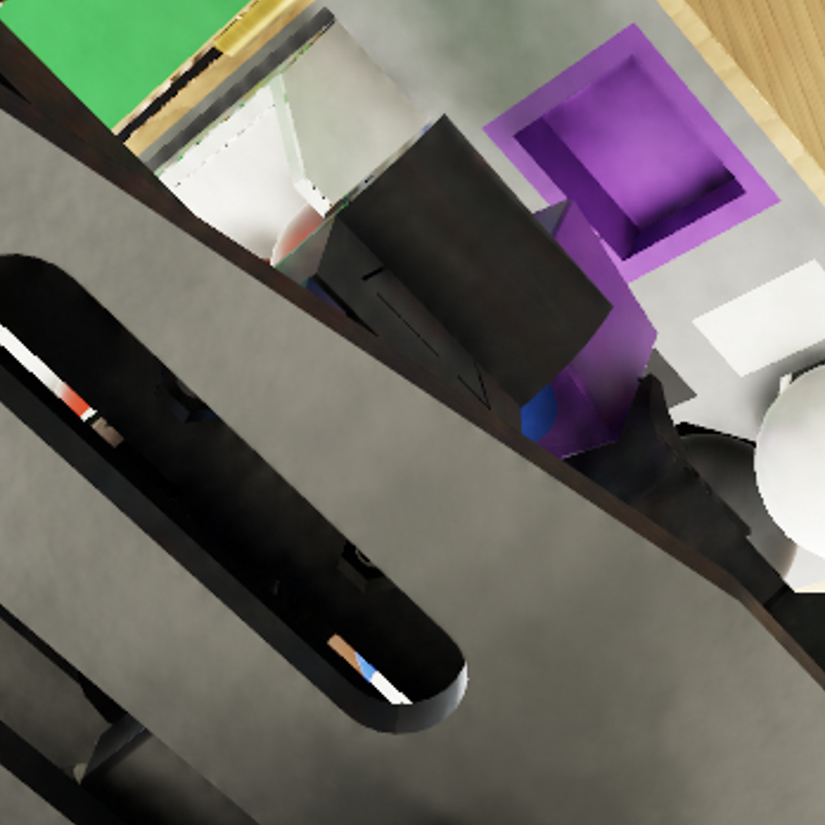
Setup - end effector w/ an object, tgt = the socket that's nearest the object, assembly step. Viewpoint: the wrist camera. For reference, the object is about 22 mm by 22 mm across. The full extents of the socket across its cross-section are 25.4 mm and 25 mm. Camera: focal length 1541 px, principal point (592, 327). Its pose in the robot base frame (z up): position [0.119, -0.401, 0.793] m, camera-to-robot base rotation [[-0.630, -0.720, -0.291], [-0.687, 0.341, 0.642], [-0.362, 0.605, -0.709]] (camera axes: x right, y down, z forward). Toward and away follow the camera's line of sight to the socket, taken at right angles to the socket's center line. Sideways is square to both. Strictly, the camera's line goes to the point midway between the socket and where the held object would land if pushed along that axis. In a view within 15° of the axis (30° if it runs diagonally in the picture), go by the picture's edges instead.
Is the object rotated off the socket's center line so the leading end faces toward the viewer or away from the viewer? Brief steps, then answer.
If it were straight, the object would be seen about 45° from end-on
It's seen about 38° from end-on
Its back end leans 45 - 38 = 7° toward the viewer, so its leading end points away from the viewer
Answer: away

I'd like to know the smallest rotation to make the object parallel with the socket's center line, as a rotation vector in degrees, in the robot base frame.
[-8, 1, 0]

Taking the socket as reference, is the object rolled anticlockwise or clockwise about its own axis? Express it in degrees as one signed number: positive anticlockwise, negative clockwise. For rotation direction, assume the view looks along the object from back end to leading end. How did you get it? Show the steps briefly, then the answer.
Across its leading end, its midline runs from (500, 224) to (589, 359)
Matched to the socket, that would run from (488, 230) to (600, 354)
So it's rolled about 10° clockwise
Answer: -10

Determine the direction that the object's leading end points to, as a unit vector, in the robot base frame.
[0.02, 0.14, -0.99]

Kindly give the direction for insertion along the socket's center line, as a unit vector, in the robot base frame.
[0.00, 0.00, -1.00]

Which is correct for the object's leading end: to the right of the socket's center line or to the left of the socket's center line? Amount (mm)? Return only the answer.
0.3 mm right

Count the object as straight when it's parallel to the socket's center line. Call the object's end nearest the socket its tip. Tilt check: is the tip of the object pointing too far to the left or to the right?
left
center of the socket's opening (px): (628, 163)
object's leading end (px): (545, 293)
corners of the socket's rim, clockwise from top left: (512, 133), (634, 54), (748, 195), (622, 262)
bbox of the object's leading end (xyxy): [431, 194, 661, 382]
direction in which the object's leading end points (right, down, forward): [0.25, -0.57, 0.79]
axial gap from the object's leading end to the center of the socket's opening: 30.9 mm
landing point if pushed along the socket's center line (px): (630, 164)
